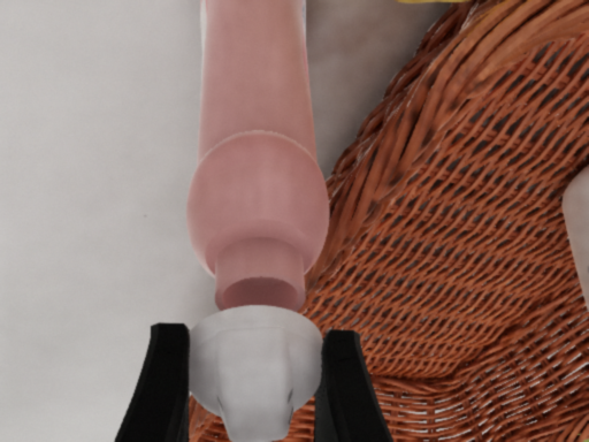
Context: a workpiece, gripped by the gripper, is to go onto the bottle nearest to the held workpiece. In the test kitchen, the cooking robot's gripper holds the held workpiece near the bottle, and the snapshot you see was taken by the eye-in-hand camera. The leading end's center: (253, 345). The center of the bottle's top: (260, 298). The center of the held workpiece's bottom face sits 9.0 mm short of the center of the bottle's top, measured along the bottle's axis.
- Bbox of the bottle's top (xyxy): [214, 272, 305, 322]
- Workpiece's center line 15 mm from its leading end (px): (256, 411)
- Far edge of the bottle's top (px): (260, 323)
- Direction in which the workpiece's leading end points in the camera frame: [-0.07, -0.70, 0.71]
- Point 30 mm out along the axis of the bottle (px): (263, 438)
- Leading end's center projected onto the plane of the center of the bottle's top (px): (253, 307)
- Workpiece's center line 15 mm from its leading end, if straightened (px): (254, 414)
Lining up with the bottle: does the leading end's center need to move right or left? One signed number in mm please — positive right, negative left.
1
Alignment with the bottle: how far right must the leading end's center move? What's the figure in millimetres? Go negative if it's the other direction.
1
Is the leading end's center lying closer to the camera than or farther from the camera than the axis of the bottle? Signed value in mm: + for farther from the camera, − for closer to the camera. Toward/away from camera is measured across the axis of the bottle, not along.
3
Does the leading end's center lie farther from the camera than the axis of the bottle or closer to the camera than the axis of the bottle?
Farther
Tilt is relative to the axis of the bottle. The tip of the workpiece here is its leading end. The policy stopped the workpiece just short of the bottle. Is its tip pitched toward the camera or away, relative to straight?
Its tip is pitched away from the camera.
